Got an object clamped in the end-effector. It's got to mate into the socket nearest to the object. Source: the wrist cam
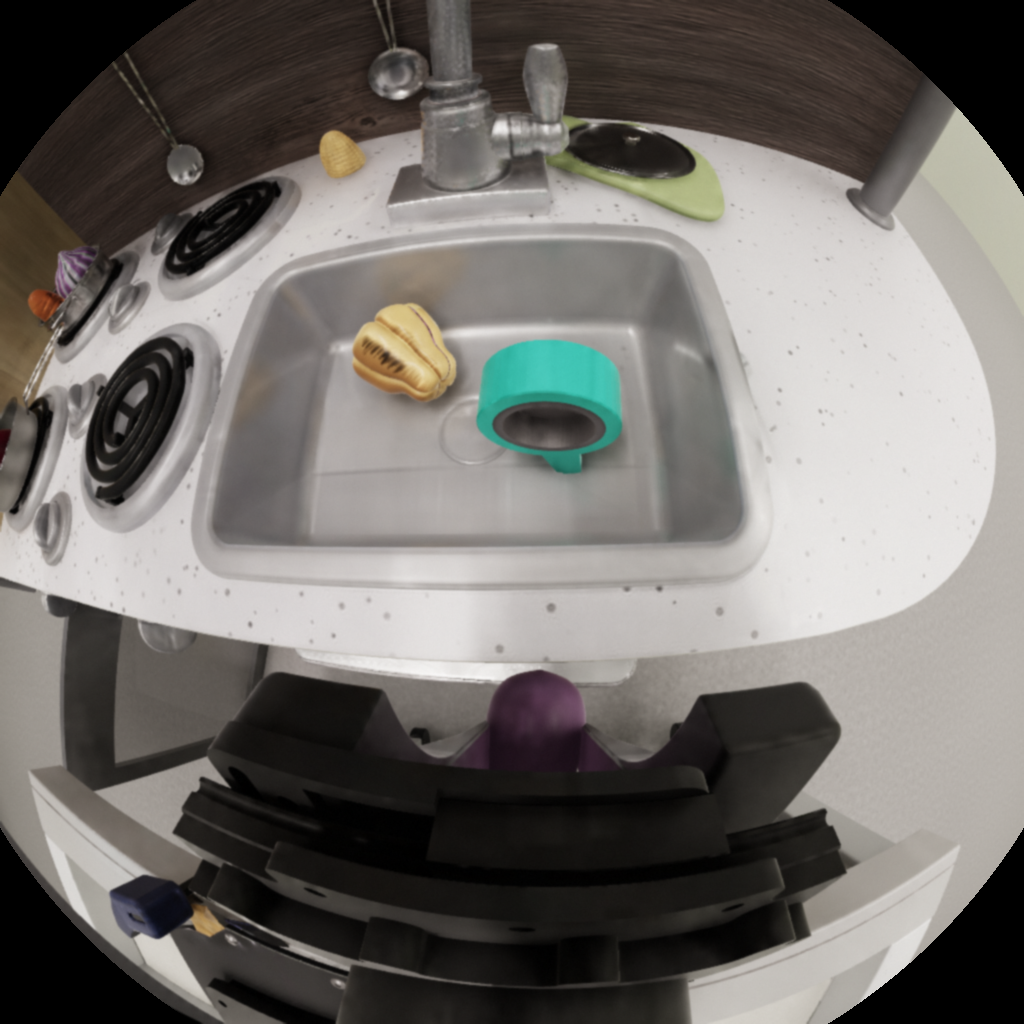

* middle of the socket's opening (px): (549, 429)
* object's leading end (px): (540, 669)
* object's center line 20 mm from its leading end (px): (536, 719)
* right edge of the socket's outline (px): (595, 431)
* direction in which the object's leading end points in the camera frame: [0.08, -0.96, 0.27]
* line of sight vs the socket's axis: 64.4°
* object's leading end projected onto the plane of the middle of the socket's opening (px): (553, 431)
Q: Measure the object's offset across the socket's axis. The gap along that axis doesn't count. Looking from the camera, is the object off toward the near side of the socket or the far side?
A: Far side
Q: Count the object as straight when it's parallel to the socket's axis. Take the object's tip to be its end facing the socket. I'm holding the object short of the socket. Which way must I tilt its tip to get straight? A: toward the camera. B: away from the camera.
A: A
